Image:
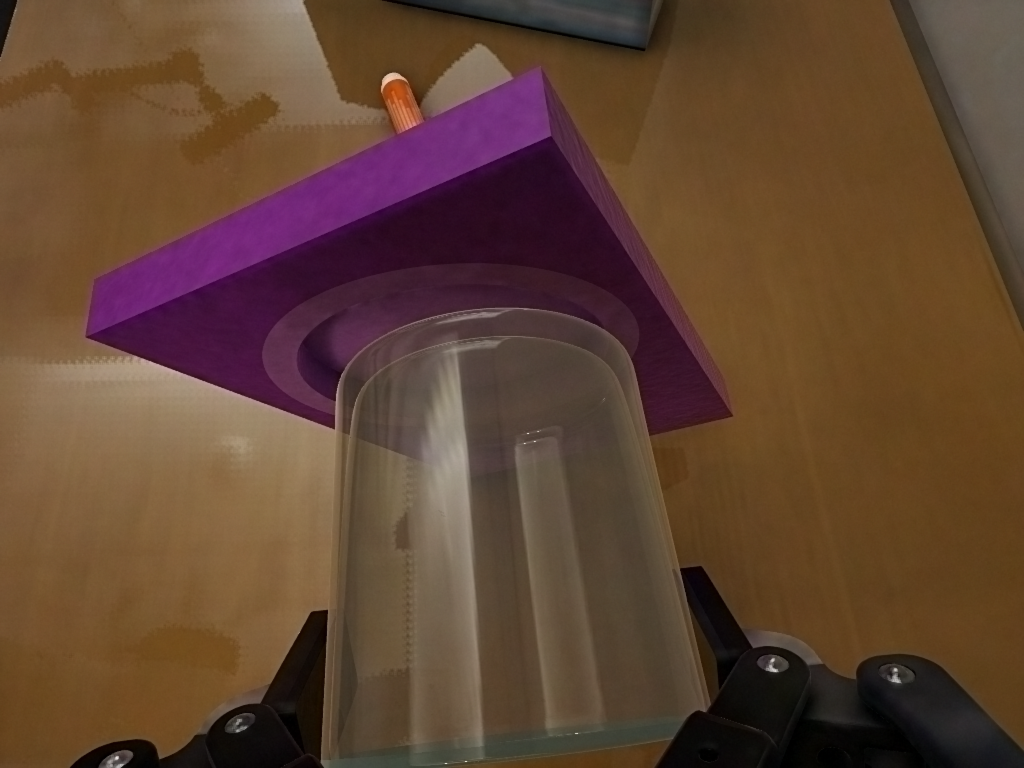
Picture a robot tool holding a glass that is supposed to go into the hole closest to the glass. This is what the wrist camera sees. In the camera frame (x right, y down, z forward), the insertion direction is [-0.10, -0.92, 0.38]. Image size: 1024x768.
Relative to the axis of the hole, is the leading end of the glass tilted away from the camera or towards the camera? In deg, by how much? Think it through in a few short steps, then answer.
If it were straight, the glass would be seen about 67° from end-on
It's seen about 63° from end-on
Its back end leans 67 - 63 = 4° towards the camera, so its leading end points away from the camera
=> away, 4°

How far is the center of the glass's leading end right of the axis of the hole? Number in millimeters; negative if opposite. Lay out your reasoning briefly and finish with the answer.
Leading end at (486, 378), hole at (456, 365)
Gap along the axis ≈ 4.5 mm
Pushed straight in, it lands at (484, 363)
Its miss has a component of 28.1 px right
Scale that way ≈ 3.68 px/mm
Offset = 28.1 / 3.68 = 7.6 mm
=> 7.6
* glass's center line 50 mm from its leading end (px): (503, 565)
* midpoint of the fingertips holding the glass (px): (511, 604)
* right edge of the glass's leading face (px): (621, 367)
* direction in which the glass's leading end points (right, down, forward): [-0.10, -0.89, 0.44]
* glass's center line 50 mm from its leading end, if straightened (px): (503, 567)
